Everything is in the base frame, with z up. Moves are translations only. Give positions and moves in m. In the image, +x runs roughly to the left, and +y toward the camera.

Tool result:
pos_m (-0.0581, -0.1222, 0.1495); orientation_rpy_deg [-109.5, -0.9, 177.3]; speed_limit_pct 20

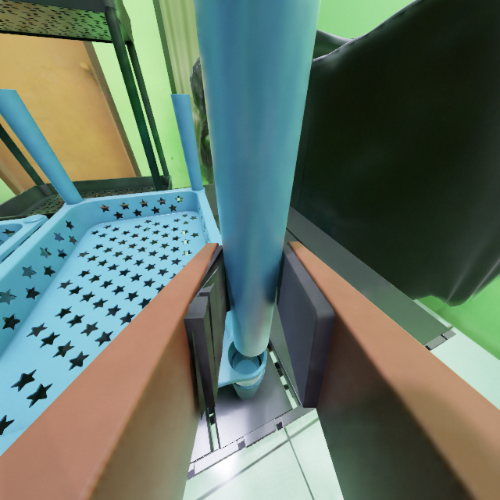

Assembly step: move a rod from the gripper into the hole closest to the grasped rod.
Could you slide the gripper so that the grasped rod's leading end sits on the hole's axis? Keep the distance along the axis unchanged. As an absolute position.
(-0.0553, -0.1206, 0.1495)
